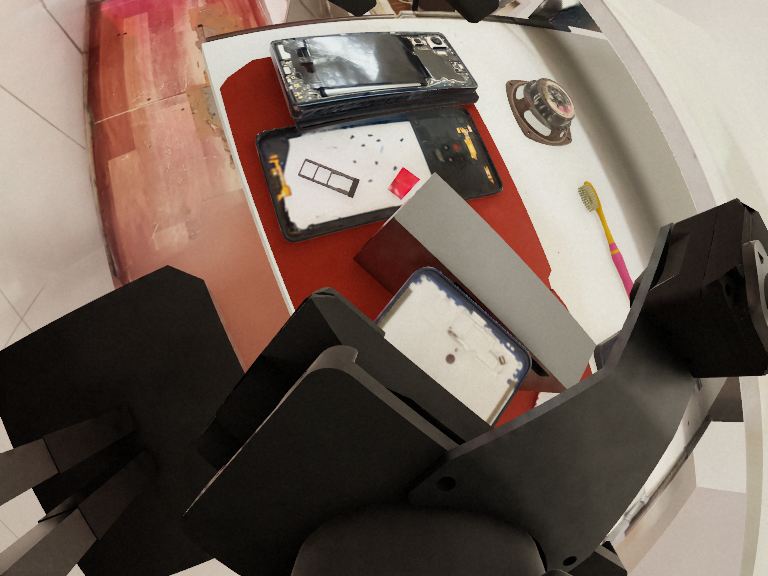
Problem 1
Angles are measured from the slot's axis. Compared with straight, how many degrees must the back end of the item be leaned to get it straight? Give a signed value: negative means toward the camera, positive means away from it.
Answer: -4°
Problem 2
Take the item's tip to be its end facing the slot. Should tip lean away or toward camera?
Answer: away
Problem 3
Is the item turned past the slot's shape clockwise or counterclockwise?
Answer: counterclockwise
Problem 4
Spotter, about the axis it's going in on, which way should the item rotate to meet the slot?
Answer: Clockwise
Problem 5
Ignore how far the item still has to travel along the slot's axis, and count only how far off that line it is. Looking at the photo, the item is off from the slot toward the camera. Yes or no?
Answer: Yes
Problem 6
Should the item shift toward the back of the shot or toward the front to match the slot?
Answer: Toward the back
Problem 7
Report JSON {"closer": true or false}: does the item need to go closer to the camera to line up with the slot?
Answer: {"closer": false}
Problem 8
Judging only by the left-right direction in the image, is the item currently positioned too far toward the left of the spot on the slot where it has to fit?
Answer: Yes
